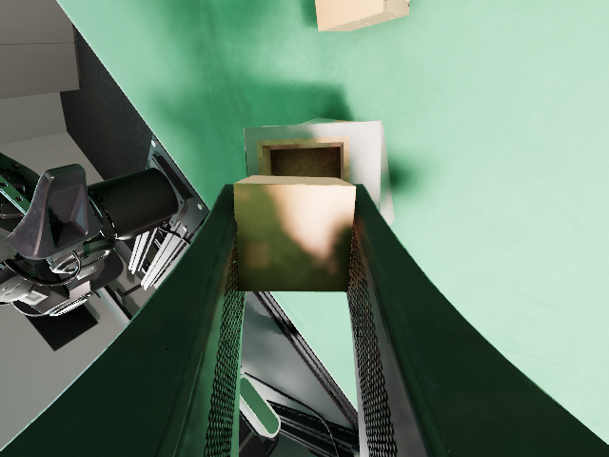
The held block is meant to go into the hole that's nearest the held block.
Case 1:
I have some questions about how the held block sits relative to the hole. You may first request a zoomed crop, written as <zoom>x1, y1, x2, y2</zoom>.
<zoom>210, 70, 420, 280</zoom>
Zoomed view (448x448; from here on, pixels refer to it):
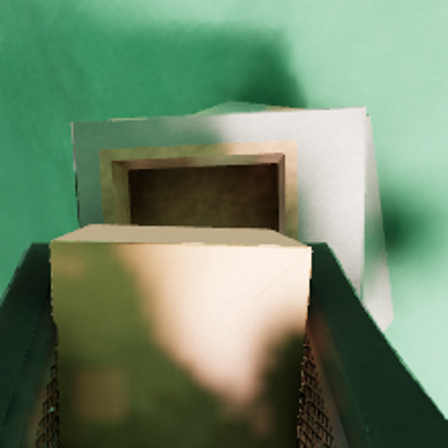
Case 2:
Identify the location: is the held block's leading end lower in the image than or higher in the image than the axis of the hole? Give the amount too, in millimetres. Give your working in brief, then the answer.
Leading end at [179, 313], hole at [200, 242]
Gap along the axis ≈ 16.4 mm
Pushed straight in, it lands at [187, 301]
Its miss has a component of 59.4 px toward the bottom of the picture
Scale that way ≈ 5.06 px/mm
Offset = 59.4 / 5.06 = 11.7 mm
Answer: lower, 11.7 mm
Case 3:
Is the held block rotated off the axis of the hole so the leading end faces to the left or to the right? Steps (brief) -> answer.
Leading end at [179, 313]
20 mm back along its center line: [179, 344]
If it were straight, that would be at [165, 335]
The difference has a component of 13.9 px to the right
At about 7.2 px/mm, that's 13.9 / 7.2 = 1.9 mm
Its tail end leans asin(1.9 / 20) = 5° that way, so its leading end points to the left
Answer: left
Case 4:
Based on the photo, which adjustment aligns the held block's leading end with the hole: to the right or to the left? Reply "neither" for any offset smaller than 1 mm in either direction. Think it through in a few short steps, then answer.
Leading end at [179, 313], hole at [200, 242]
Gap along the axis ≈ 16.4 mm
Pushed straight in, it lands at [187, 301]
Its miss has a component of 13.2 px to the left
Scale that way ≈ 5.03 px/mm
Offset = 13.2 / 5.03 = 2.6 mm
Answer: right
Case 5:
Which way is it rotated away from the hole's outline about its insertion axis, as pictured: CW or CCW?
CW
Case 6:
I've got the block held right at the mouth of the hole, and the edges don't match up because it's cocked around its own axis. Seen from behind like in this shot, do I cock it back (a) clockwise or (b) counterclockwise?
b
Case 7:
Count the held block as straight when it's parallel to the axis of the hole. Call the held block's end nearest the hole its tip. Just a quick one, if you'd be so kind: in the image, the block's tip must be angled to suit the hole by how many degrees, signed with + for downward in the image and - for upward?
+4°
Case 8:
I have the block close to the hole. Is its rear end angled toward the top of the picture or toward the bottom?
Bottom
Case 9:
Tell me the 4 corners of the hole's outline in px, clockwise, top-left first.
[110, 160], [285, 152], [287, 321], [121, 325]
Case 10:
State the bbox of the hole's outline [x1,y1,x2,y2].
[110, 152, 287, 325]
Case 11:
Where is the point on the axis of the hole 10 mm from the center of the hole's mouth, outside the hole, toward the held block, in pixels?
[197, 243]
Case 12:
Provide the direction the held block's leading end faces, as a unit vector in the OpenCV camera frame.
[-0.04, -0.25, 0.97]
